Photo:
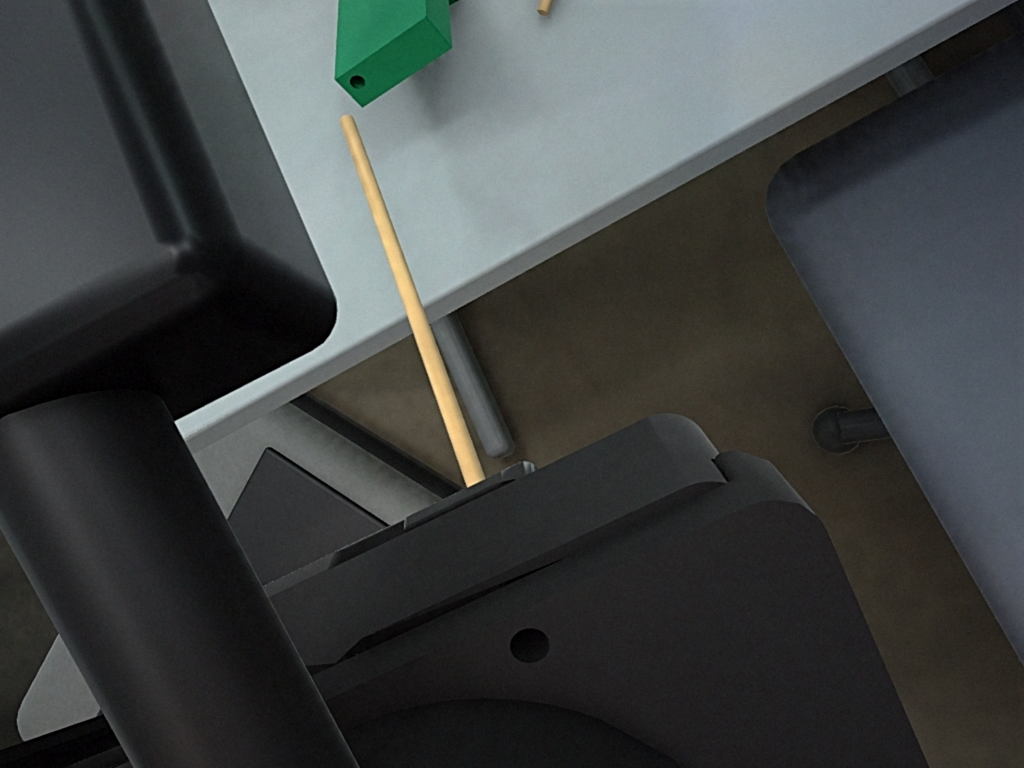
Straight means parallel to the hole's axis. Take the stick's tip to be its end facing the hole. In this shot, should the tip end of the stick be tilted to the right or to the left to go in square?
It should be tilted to the right.
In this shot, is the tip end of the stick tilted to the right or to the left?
It's tilted to the left.
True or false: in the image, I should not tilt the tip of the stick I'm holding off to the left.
True
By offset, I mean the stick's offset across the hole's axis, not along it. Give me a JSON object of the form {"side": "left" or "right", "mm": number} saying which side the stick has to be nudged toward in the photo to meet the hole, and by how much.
{"side": "right", "mm": 3.2}
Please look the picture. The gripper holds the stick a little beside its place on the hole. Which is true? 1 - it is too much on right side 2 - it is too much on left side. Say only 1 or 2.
2
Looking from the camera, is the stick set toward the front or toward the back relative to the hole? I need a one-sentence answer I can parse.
It is set toward the front.
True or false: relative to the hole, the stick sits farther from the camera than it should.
False
